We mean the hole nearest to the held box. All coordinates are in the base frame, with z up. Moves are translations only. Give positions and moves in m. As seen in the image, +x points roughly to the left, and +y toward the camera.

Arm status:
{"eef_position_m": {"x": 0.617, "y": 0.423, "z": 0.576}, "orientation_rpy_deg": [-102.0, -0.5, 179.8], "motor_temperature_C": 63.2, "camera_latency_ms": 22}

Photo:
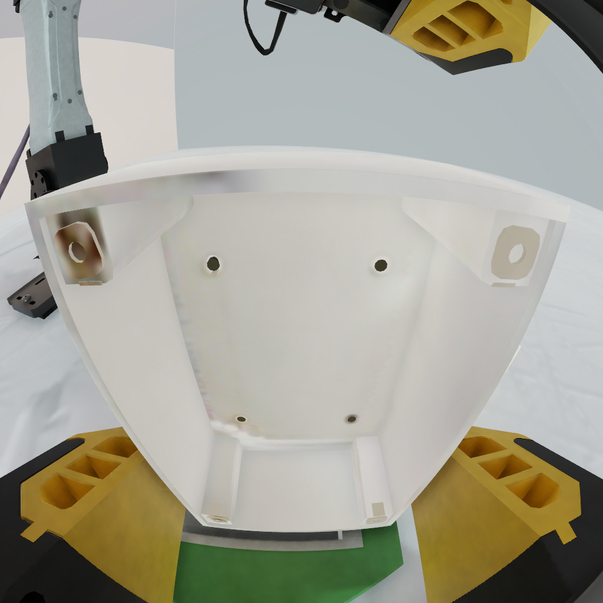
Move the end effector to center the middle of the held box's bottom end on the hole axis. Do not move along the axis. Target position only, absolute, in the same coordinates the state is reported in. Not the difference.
{"x": 0.635, "y": 0.423, "z": 0.576}
